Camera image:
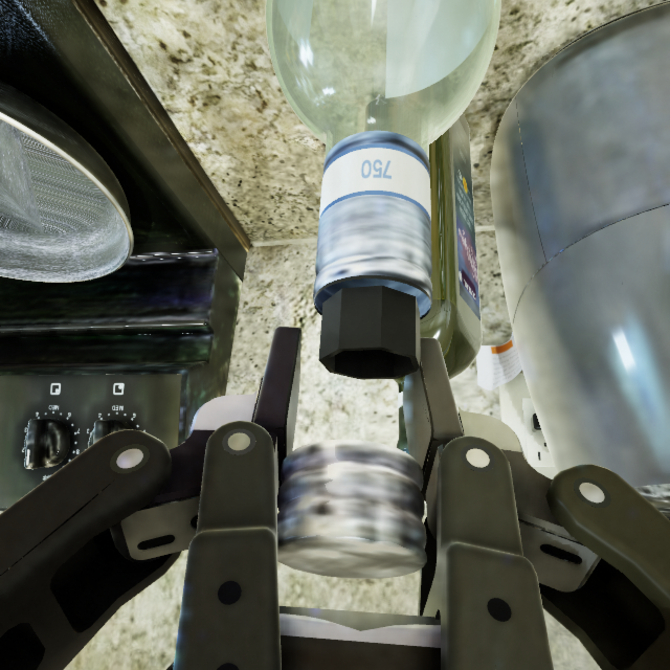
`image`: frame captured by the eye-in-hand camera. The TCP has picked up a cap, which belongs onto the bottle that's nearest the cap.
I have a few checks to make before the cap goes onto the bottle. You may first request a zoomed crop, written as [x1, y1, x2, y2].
[210, 250, 560, 600]
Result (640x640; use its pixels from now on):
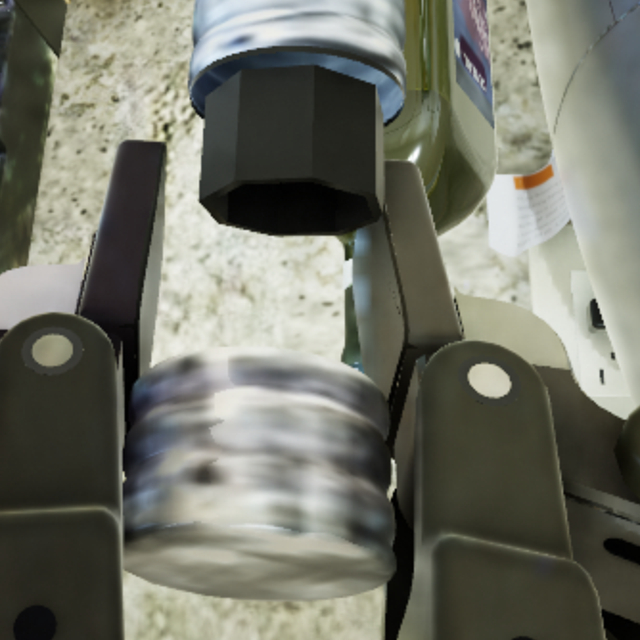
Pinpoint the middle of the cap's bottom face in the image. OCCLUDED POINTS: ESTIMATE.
(258, 401)
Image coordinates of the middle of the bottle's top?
(292, 209)
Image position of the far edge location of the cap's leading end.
(258, 447)
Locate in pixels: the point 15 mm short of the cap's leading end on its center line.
(253, 538)
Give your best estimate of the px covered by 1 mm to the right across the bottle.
7.8
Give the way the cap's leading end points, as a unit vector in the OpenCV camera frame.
[0.06, -0.79, 0.62]
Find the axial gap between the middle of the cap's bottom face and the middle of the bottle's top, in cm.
2.45 cm
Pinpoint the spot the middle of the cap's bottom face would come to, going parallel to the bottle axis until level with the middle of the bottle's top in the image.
(267, 201)
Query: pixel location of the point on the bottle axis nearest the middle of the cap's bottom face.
(286, 406)
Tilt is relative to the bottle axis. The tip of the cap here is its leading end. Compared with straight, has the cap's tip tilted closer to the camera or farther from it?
Farther from the camera.
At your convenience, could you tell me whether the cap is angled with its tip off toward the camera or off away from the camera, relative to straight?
Away
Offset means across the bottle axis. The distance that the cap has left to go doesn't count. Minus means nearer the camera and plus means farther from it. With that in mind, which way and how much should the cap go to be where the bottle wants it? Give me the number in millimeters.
+3.1 mm
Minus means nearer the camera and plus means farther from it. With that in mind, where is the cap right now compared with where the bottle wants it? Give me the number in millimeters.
-3.1 mm
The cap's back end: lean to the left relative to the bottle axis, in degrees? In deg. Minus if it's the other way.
0
